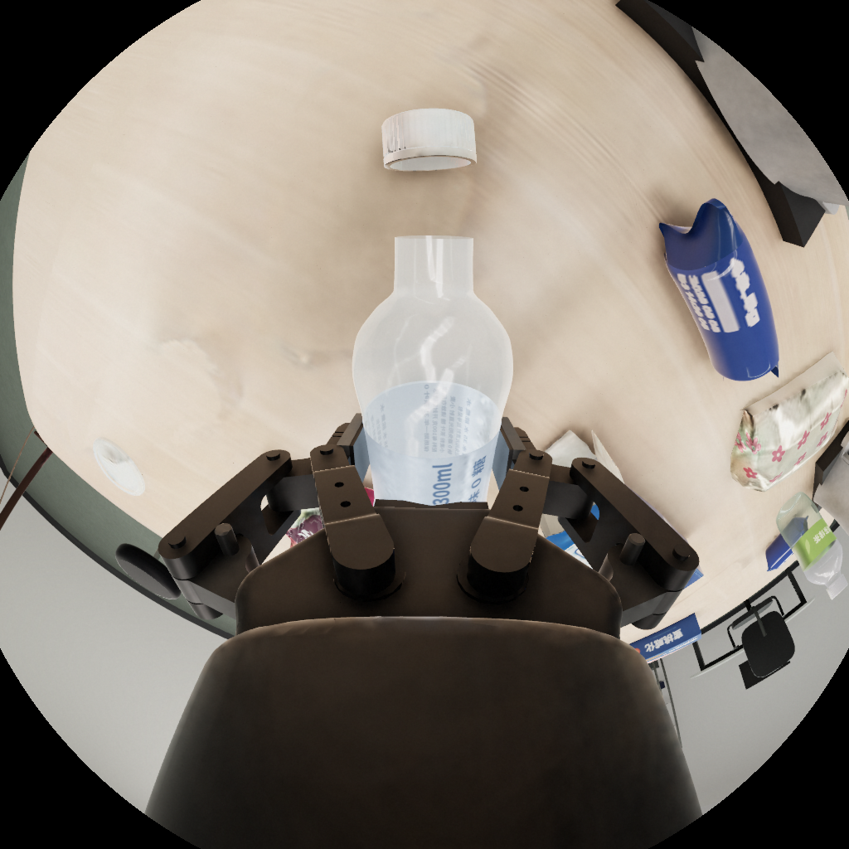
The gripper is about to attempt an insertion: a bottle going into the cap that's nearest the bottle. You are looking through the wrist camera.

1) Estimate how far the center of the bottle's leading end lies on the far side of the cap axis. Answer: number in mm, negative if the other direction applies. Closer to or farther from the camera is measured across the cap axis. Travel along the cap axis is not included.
-8.9
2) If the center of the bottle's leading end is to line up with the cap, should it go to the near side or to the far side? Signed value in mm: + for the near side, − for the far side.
-8.9
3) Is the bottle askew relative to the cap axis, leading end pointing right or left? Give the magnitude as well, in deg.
3.4 deg right
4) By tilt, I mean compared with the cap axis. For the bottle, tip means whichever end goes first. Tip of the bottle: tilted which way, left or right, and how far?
3.4° to the right
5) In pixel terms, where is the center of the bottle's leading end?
(433, 236)
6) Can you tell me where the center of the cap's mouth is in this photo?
(430, 163)
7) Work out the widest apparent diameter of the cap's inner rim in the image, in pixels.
80
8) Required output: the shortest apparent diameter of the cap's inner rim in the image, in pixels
13
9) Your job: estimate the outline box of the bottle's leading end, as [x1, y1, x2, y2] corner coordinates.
[394, 235, 473, 238]
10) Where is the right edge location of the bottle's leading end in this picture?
(473, 238)
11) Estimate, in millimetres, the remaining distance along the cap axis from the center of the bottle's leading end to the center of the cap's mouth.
26.9 mm
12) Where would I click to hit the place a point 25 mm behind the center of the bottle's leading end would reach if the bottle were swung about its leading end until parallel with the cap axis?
(437, 307)
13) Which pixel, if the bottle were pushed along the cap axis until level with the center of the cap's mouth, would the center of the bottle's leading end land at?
(429, 159)
